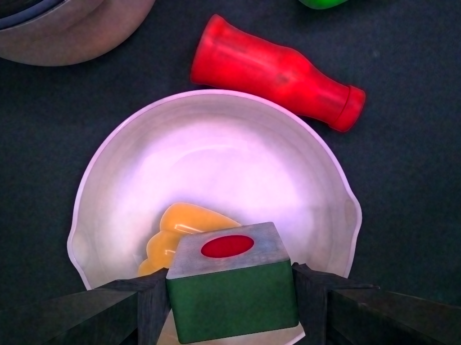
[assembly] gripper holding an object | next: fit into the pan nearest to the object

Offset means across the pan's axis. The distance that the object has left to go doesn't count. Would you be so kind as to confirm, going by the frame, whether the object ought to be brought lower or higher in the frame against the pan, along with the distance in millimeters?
Higher, 8.1 mm
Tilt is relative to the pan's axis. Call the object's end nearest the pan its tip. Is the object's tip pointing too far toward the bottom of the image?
No
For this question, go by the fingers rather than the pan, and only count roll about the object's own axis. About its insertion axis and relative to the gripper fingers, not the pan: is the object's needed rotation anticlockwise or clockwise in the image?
clockwise
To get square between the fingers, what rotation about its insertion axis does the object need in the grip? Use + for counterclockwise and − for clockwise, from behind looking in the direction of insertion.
-9.8°
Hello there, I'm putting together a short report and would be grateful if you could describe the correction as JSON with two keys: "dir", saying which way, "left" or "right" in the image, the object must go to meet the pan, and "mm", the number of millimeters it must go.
{"dir": "left", "mm": 7.0}
